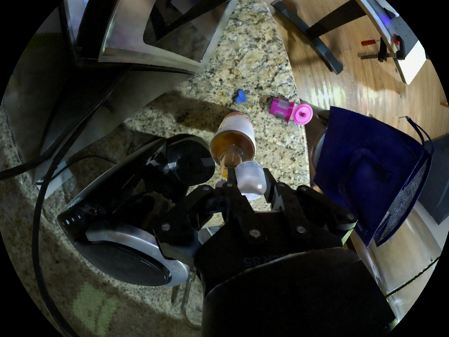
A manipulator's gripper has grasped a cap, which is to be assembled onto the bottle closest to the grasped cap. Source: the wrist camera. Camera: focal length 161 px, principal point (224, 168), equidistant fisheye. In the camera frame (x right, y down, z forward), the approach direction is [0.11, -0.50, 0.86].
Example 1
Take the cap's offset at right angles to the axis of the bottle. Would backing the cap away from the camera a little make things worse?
No
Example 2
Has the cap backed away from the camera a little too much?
No
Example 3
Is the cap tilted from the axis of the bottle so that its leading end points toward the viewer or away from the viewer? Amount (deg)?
toward, 5°
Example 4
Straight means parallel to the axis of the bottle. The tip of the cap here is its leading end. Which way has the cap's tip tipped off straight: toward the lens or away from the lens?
Toward the lens, by 5°.
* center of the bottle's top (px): (230, 171)
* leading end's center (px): (248, 173)
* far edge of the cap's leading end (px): (247, 184)
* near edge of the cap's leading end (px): (250, 160)
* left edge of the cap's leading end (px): (233, 172)
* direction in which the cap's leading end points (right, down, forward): [0.06, -0.58, 0.81]
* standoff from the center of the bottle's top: 10.0 mm
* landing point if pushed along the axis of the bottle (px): (248, 168)
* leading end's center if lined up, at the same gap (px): (230, 176)
